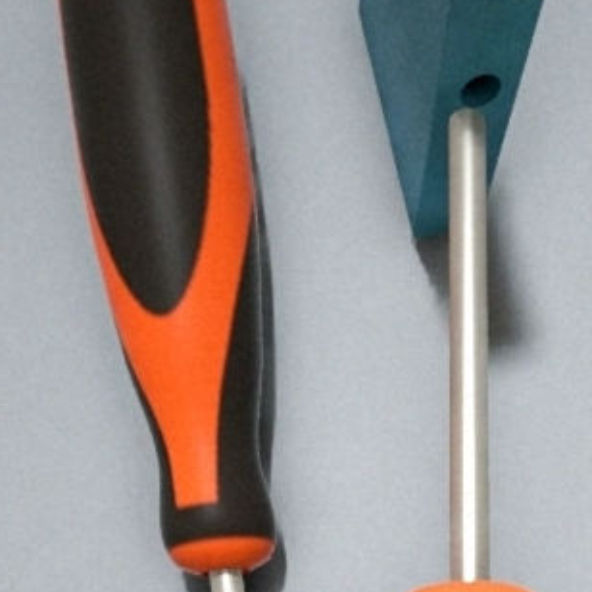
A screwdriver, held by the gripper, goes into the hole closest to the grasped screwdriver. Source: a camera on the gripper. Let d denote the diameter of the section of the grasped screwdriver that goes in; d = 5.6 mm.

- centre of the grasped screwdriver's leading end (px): (467, 122)
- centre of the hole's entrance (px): (480, 91)
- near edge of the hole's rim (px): (477, 76)
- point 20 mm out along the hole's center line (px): (510, 216)
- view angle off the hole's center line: 55°
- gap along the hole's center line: 5.3 mm
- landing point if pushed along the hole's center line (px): (458, 88)
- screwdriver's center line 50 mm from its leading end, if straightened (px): (543, 438)
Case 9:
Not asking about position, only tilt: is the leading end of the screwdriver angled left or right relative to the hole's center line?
right
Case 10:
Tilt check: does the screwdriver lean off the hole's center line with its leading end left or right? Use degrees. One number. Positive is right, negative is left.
+11
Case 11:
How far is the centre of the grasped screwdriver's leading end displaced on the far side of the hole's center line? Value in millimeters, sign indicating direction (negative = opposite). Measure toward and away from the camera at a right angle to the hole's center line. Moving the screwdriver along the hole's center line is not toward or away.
-2.3
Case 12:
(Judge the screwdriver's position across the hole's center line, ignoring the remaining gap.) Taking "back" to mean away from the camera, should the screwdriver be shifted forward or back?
back
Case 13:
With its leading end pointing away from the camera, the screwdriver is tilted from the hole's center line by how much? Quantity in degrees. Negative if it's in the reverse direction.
+11
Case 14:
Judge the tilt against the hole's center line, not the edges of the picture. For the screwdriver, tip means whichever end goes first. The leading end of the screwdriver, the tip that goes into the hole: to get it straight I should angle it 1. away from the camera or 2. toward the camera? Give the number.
2
